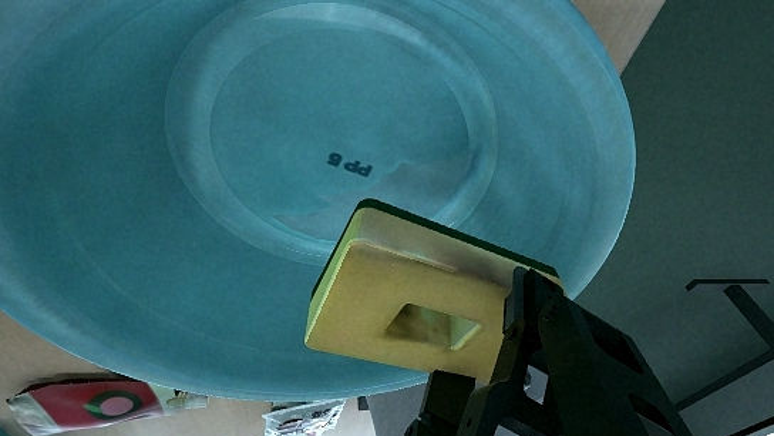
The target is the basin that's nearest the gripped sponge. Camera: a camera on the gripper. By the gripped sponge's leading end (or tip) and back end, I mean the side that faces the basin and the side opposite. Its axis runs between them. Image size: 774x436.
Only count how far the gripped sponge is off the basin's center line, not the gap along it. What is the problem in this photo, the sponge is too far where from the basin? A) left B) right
B

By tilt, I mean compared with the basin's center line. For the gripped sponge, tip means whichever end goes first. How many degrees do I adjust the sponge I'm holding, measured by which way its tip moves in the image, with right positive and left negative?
-7°

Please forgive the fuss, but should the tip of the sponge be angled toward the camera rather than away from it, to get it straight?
Yes

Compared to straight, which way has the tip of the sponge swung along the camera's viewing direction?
Away from the camera

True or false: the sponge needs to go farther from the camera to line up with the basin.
False

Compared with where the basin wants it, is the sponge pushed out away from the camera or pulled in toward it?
Pushed out
